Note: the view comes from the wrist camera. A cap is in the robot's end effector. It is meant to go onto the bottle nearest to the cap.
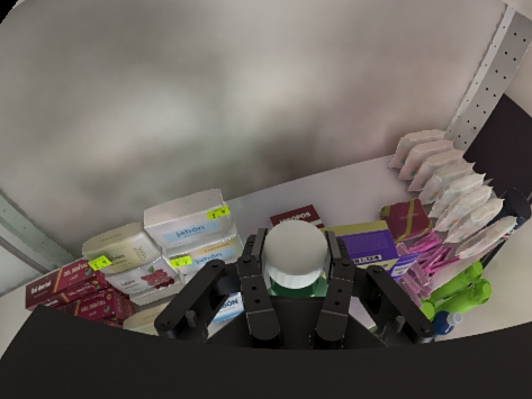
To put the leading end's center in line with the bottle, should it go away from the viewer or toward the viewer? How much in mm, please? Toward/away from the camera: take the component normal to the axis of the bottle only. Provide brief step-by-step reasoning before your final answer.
Leading end at [294, 262], bottle at [294, 279]
Gap along the axis ≈ 4.1 mm
Pushed straight on, it lands at [294, 264]
Its miss has a component of 15.1 px away from the viewer
Scale that way ≈ 1.21 px/mm
Offset = 15.1 / 1.21 = 12.5 mm
Final answer: toward, 12.5 mm
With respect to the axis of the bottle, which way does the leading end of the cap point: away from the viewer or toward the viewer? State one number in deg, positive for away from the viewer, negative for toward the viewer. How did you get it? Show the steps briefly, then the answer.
If it were straight, the cap would be seen about 22° from end-on
It's seen about 18° from end-on
Its upper end leans 22 - 18 = 4° toward the viewer, so its leading end points away from the viewer
Final answer: 4
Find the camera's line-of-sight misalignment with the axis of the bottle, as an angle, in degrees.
18 degrees
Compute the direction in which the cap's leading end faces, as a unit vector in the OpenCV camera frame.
[-0.08, 0.42, 0.90]
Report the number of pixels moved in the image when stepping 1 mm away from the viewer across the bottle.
1.2
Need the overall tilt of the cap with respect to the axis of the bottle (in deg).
4 degrees
